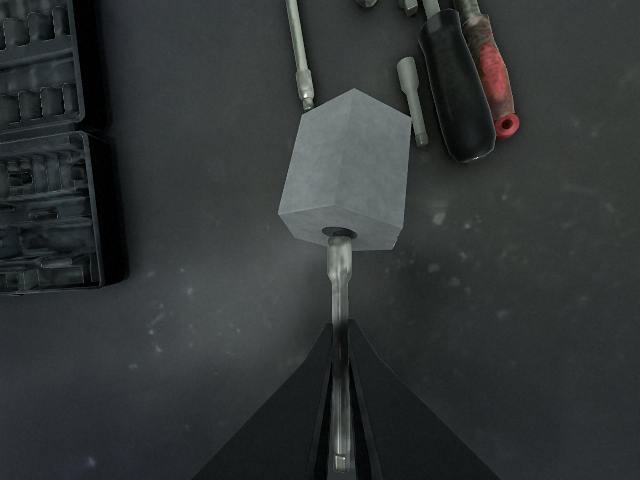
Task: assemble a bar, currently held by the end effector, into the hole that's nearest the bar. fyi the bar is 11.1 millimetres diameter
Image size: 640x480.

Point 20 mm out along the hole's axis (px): (332, 275)
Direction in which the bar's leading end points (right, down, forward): [0.00, -0.99, 0.14]
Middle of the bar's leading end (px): (339, 237)
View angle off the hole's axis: 71°
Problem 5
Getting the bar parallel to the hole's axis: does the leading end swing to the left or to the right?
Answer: Right
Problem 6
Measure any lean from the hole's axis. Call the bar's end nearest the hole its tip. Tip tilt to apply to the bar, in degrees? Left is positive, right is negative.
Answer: -10°
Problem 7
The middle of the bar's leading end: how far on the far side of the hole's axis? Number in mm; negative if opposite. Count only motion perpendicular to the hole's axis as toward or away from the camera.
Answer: 0
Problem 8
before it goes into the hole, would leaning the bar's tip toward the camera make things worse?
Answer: yes
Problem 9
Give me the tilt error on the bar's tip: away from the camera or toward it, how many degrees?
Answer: Toward the camera, 10°
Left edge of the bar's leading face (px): (327, 237)
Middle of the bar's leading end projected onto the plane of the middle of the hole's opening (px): (340, 233)
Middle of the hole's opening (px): (339, 233)
